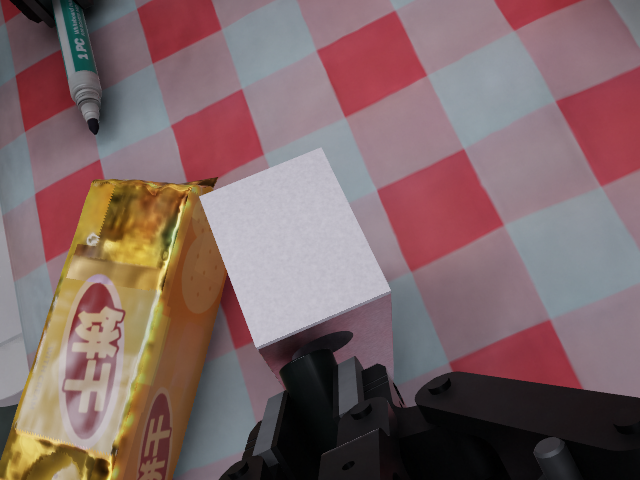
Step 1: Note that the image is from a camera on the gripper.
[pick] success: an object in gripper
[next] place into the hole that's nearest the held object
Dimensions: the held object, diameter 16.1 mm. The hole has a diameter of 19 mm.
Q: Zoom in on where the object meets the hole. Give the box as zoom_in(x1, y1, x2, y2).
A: zoom_in(220, 280, 420, 480)
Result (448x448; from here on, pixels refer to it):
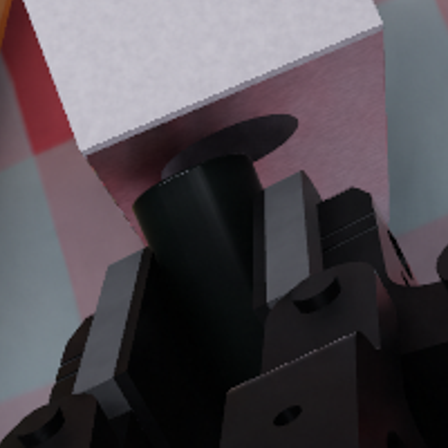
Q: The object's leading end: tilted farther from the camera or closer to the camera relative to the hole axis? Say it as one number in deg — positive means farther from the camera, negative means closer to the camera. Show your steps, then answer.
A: Leading end at [190, 180]
20 mm back along its center line: [254, 330]
If it were straight, that would be at [251, 330]
The difference has a component of 2.5 px farther from the camera
At about 1.61 px/mm, that's 2.5 / 1.61 = 1.6 mm
Its rear end leans asin(1.6 / 20) = 5° that way, so its leading end points closer to the camera
So: -5
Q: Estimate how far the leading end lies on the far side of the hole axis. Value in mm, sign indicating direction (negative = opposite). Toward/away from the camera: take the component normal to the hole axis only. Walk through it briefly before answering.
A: Leading end at [190, 180], hole at [230, 150]
Gap along the axis ≈ 2.6 mm
Pushed straight in, it lands at [183, 162]
Its miss has a component of 7.5 px closer to the camera
Scale that way ≈ 2.33 px/mm
Offset = 7.5 / 2.33 = 3.2 mm
So: -3.2
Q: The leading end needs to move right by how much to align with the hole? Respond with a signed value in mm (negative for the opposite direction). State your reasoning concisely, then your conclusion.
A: Leading end at [190, 180], hole at [230, 150]
Gap along the axis ≈ 2.6 mm
Pushed straight in, it lands at [183, 162]
Its miss has a component of 48.3 px left
Scale that way ≈ 7.86 px/mm
Offset = 48.3 / 7.86 = 6.1 mm
So: 6.1
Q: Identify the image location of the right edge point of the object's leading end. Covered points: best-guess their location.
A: [249, 154]
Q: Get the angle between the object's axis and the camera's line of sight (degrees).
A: 78°
